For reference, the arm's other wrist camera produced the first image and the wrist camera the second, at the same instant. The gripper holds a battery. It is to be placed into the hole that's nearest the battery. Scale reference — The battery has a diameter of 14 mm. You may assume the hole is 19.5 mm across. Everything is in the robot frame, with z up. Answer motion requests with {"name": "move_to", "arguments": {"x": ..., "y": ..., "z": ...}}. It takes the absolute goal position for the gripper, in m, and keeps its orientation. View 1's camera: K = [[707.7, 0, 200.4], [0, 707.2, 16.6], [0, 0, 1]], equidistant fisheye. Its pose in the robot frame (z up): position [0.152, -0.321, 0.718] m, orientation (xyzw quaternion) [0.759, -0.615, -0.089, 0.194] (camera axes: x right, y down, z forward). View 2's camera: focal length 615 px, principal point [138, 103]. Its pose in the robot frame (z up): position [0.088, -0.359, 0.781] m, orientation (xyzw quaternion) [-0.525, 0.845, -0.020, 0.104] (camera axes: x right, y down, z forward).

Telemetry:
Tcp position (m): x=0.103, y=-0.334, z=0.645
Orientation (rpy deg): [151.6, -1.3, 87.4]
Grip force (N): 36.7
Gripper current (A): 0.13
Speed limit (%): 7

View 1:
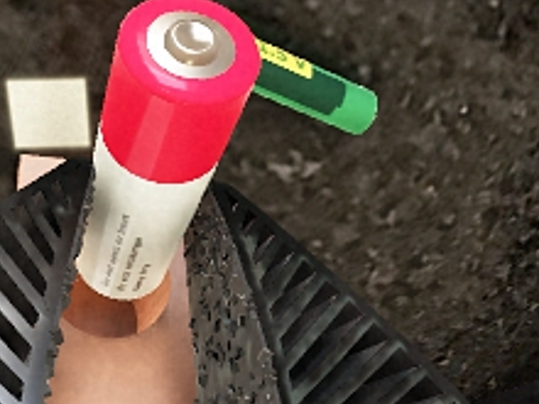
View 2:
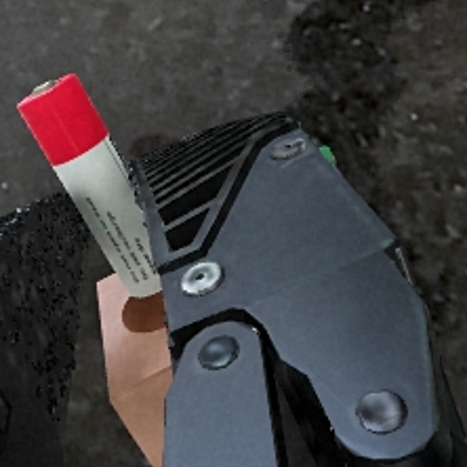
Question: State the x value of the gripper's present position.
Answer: 0.103
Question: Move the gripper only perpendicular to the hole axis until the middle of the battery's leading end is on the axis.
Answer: {"name": "move_to", "arguments": {"x": 0.102, "y": -0.333, "z": 0.647}}
